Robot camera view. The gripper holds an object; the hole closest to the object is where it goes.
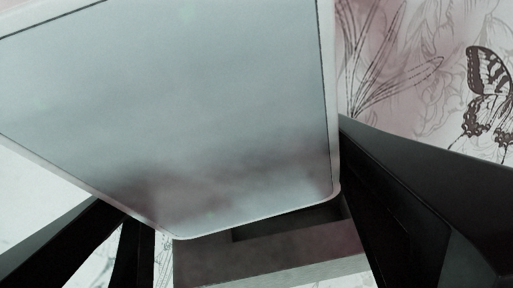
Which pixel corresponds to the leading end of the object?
[252, 196]

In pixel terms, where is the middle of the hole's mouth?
[291, 207]

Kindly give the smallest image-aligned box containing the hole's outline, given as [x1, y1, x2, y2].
[221, 174, 365, 243]

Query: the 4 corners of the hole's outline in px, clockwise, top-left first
[221, 199], [348, 174], [365, 215], [226, 243]

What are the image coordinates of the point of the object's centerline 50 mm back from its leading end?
[208, 130]

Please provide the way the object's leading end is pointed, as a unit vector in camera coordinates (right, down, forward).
[0.24, 0.50, 0.83]

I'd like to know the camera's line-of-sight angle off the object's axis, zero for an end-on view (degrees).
26°

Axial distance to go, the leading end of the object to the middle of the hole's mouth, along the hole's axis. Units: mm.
28 mm

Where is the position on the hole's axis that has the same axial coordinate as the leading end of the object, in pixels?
[292, 178]

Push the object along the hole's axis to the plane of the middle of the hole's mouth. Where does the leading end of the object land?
[257, 222]

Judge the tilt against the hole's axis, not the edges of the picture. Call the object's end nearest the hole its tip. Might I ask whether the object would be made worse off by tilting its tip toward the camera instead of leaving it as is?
No

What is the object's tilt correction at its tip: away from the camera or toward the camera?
The tip needs 5° toward the camera.

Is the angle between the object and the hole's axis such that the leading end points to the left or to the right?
right

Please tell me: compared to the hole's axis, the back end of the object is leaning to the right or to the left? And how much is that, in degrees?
left, 10°

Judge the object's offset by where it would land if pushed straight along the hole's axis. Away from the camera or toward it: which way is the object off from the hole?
toward

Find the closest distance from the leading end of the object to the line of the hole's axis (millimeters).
19 mm
